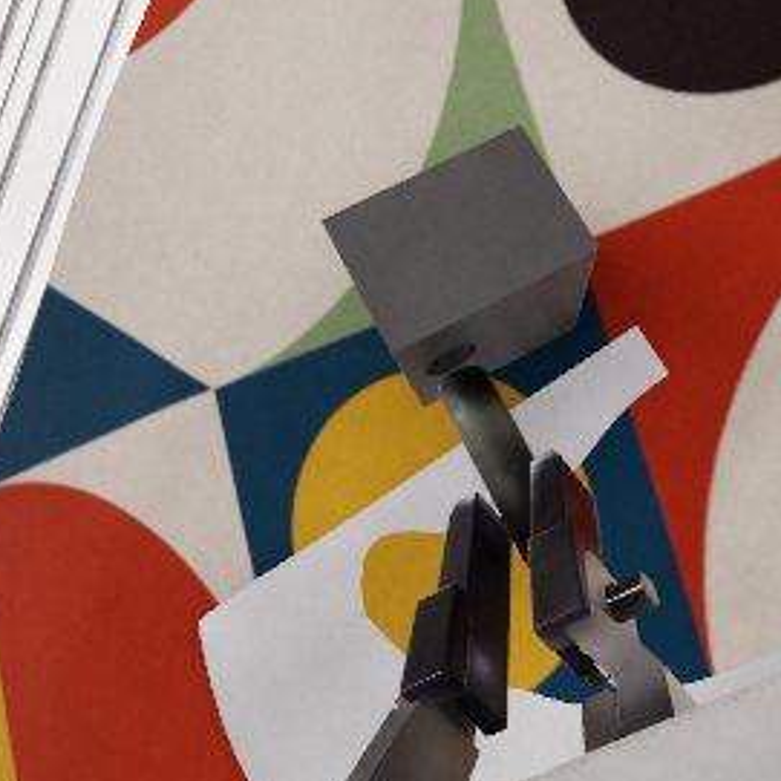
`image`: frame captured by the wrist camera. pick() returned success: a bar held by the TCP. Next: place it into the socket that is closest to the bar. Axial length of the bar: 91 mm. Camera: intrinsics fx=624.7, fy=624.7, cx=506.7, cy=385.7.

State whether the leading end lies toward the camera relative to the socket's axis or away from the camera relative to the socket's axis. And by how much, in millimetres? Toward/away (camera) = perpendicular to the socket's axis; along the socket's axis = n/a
Hard to tell from this view: somewhere between 1.0 mm toward and 11.0 mm away. A closer look or another angle would help.
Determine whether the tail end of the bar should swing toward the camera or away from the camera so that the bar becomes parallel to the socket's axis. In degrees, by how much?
Toward, 2°
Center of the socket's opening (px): x=451, y=360
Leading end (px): x=456, y=370
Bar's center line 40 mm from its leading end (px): x=523, y=498
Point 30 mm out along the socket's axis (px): x=502, y=453
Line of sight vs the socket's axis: 72°
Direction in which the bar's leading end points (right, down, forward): [-0.47, -0.86, 0.20]
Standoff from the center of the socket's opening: 3.0 mm
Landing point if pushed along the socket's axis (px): x=451, y=361
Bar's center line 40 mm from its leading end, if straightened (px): x=526, y=497
